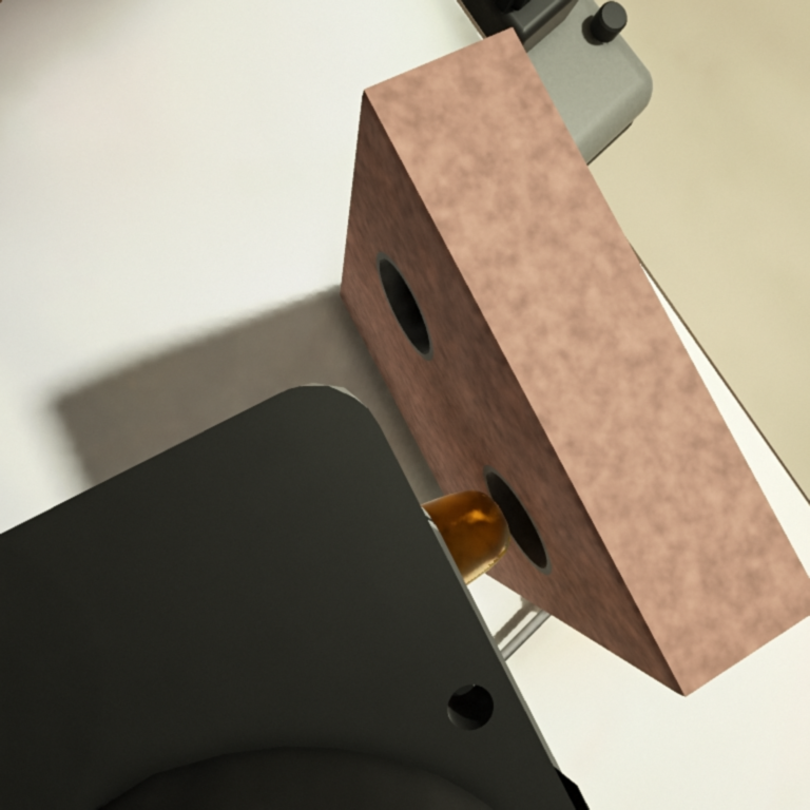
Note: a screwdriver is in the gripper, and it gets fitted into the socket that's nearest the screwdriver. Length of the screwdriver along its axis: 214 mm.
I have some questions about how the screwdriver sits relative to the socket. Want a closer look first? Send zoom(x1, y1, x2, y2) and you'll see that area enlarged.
zoom(400, 390, 600, 590)
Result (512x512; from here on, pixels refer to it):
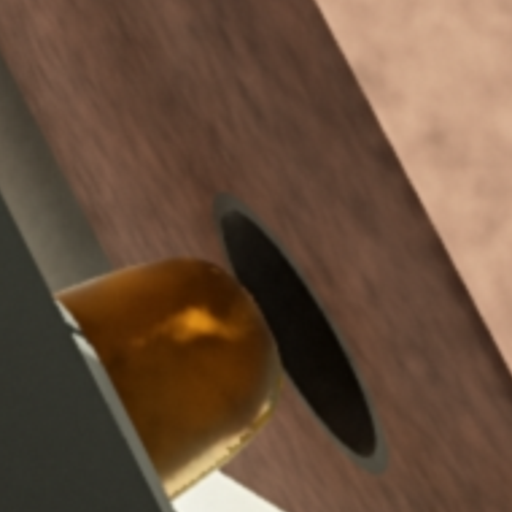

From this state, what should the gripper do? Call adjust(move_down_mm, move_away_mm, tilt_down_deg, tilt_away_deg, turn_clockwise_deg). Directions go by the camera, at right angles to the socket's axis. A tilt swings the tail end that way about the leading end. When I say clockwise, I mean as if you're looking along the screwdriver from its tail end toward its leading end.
adjust(2.8, -7.6, 1, -1, 0)

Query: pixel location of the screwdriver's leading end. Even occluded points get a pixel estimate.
[258, 318]

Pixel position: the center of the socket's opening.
[295, 331]

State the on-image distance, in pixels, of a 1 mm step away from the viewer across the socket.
2.5

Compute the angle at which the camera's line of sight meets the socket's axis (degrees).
76.8 degrees

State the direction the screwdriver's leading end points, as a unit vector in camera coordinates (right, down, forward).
[0.88, -0.44, 0.14]

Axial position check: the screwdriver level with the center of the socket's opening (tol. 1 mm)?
Yes

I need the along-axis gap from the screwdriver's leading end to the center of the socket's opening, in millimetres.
1 mm

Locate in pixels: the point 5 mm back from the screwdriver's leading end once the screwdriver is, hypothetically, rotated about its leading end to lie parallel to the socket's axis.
[214, 343]

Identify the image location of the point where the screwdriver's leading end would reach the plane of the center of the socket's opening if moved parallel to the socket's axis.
[264, 314]
